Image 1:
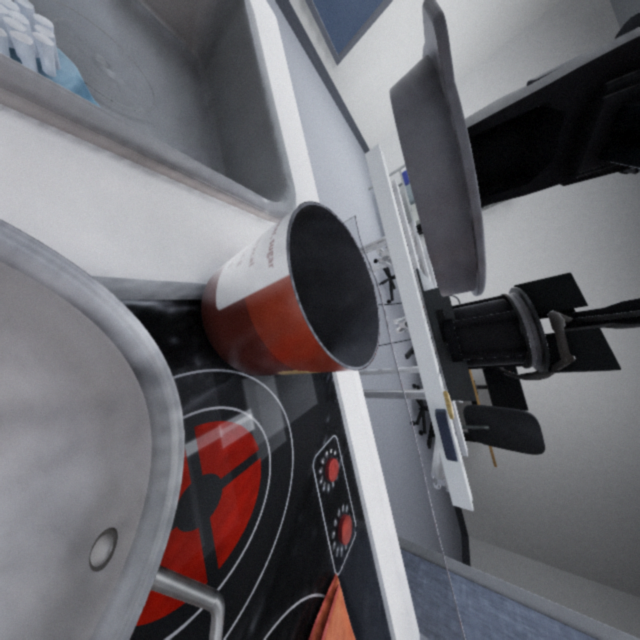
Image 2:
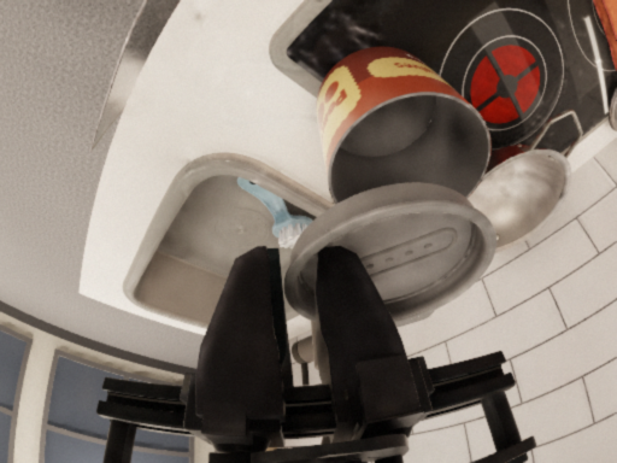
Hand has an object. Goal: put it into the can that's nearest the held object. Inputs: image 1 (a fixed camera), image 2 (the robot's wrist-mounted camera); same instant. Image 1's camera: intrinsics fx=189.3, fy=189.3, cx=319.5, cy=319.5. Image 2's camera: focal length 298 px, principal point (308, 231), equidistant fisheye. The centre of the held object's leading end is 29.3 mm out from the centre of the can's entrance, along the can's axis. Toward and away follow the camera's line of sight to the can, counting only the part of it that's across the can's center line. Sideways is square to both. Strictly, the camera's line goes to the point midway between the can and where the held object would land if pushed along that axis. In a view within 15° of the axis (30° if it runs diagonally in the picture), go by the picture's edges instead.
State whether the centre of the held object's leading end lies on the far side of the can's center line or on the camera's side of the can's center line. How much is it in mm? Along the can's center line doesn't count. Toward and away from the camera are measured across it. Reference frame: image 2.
far side, 1.1 mm

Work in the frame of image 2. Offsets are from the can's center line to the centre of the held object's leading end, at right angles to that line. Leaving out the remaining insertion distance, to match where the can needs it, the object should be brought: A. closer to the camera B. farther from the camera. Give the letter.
A

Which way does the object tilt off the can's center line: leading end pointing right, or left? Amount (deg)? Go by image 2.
left, 0.9°

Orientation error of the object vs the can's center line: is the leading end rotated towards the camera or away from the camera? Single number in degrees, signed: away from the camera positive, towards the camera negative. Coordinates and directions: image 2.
0.7
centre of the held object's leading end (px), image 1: (418, 209)
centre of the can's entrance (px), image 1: (347, 285)
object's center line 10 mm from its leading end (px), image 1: (454, 192)
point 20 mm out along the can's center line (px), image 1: (399, 267)
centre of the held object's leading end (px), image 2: (388, 256)
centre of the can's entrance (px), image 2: (414, 172)
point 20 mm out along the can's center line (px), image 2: (433, 211)
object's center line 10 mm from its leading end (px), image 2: (395, 283)
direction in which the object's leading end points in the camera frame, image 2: [-0.08, -0.75, 0.65]
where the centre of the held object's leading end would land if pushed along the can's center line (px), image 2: (369, 192)
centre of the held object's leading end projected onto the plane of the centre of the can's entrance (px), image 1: (344, 246)

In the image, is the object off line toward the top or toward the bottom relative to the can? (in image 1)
Toward the top

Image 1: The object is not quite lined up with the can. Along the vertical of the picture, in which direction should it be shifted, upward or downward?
Downward
